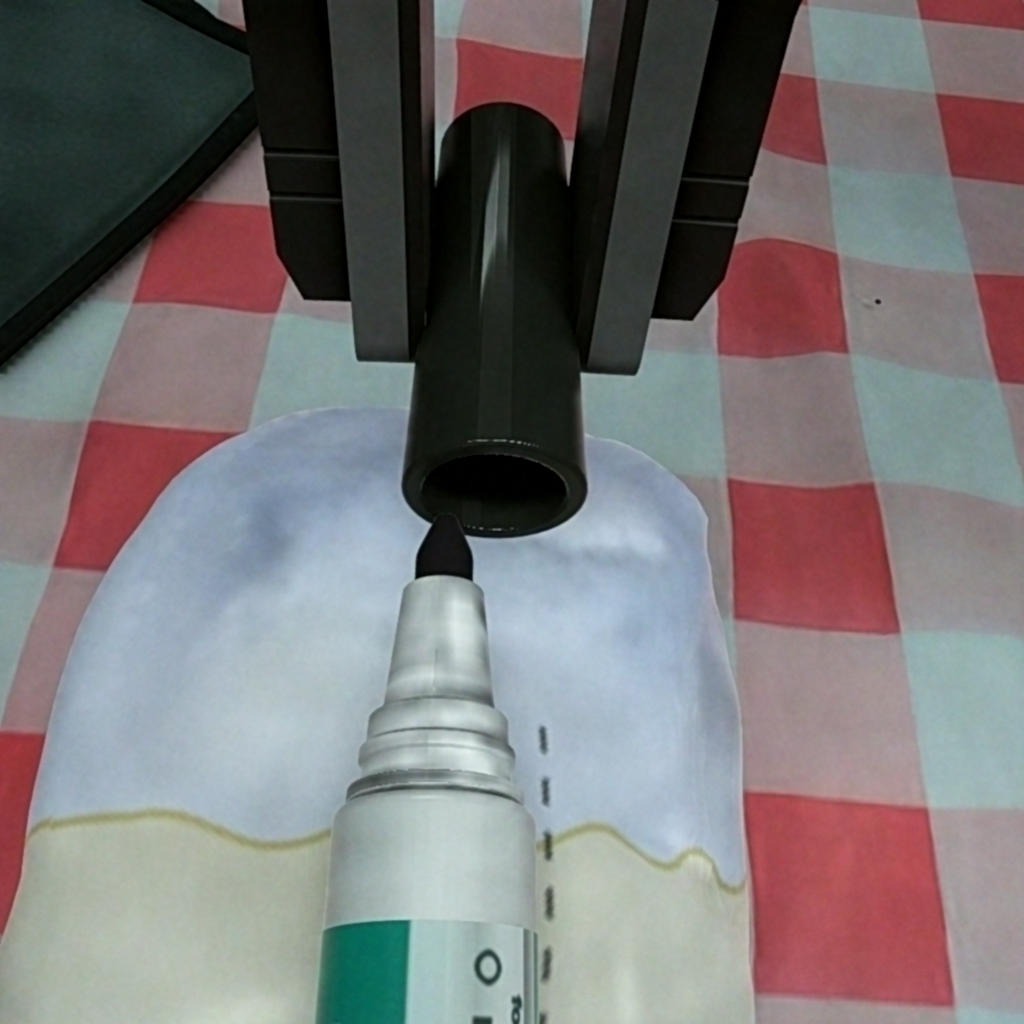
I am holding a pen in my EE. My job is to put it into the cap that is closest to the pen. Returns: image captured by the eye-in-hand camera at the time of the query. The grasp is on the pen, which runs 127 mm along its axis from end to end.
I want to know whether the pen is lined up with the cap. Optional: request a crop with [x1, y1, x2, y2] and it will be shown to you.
[270, 410, 720, 860]
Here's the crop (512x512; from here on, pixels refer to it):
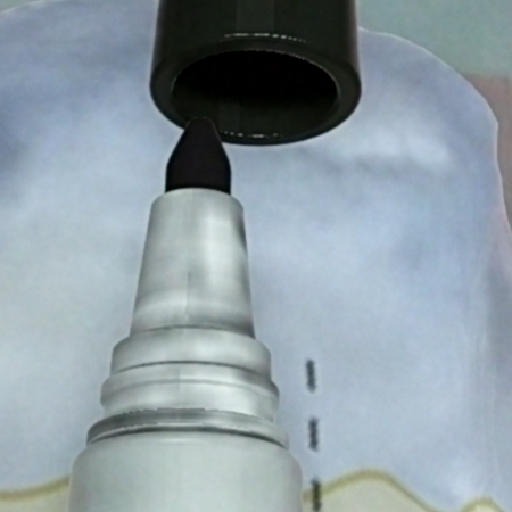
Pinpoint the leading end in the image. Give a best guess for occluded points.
[200, 121]
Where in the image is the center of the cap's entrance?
[255, 96]
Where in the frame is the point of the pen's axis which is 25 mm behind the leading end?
[189, 436]
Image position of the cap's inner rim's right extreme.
[338, 100]
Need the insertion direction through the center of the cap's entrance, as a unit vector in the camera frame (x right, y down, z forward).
[0.01, -0.87, 0.50]
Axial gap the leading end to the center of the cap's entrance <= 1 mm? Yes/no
Yes
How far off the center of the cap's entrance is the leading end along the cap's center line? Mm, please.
0.2 mm
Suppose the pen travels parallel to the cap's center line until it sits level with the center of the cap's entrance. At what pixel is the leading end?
[200, 119]
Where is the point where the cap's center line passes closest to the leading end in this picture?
[255, 99]
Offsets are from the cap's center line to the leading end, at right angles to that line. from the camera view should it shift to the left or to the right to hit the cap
to the right
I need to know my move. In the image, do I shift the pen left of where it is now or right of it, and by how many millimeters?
Right of it, 4.2 mm
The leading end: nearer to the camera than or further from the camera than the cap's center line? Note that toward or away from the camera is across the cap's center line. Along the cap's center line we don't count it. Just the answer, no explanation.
Further
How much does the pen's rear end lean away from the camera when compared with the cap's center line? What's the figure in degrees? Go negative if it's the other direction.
1
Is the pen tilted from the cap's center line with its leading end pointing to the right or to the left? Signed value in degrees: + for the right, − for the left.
-1
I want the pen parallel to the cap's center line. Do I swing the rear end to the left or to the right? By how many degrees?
Left, 1°
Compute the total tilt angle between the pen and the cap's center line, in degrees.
1°
